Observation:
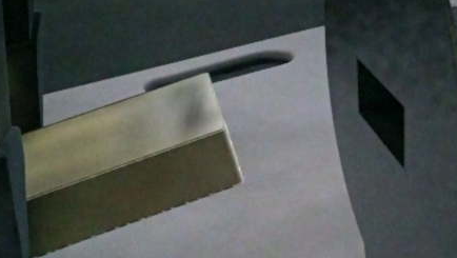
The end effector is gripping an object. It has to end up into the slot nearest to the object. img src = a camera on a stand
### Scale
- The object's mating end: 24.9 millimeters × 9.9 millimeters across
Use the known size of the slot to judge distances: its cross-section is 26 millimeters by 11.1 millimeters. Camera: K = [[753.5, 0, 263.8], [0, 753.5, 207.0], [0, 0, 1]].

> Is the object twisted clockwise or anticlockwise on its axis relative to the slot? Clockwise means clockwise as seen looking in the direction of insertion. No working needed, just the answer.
clockwise
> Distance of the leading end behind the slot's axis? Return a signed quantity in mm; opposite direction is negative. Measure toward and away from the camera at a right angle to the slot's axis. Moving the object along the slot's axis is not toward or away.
-8.0
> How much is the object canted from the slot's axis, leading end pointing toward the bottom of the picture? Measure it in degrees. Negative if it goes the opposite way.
-10
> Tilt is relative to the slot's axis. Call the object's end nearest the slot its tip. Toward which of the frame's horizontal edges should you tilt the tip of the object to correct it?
Toward the bottom edge
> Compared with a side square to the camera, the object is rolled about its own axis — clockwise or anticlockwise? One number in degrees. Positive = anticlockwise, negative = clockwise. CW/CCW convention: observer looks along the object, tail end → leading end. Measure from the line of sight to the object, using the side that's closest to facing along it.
-25
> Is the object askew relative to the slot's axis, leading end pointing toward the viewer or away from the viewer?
toward
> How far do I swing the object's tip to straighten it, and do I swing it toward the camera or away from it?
5°, away from the camera
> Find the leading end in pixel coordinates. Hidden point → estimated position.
[225, 123]
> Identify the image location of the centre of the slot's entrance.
[379, 110]
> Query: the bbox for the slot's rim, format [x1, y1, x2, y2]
[357, 58, 404, 168]
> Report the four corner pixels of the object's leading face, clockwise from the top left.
[207, 69], [224, 119], [246, 183], [226, 128]
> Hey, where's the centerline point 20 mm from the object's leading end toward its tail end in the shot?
[109, 163]
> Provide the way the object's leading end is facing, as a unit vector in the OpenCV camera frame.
[0.94, -0.33, 0.00]
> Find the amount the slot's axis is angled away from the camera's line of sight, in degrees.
74
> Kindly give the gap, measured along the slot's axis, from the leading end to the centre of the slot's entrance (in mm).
28.1
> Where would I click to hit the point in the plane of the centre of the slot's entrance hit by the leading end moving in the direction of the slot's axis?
[391, 96]
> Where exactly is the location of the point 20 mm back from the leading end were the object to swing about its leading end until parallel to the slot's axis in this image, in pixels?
[102, 142]
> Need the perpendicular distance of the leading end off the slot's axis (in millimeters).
8.3
